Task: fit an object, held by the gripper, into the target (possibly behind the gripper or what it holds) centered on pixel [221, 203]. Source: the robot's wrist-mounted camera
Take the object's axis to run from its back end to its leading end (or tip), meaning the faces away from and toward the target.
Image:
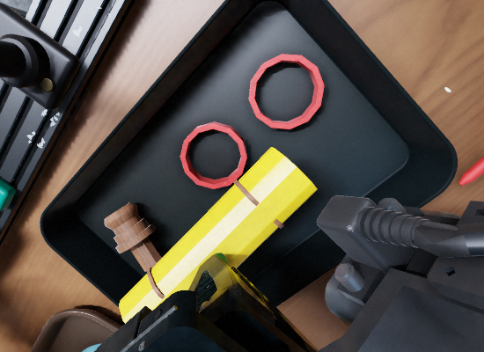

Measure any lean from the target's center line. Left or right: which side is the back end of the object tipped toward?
Right

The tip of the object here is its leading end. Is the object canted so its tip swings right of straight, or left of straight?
Left

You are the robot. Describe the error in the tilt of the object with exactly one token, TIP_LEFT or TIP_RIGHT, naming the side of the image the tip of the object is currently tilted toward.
TIP_LEFT

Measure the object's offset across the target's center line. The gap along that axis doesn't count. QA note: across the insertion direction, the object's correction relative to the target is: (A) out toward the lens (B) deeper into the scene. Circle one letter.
A

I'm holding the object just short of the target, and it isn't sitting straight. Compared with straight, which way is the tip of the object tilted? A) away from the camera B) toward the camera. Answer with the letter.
A
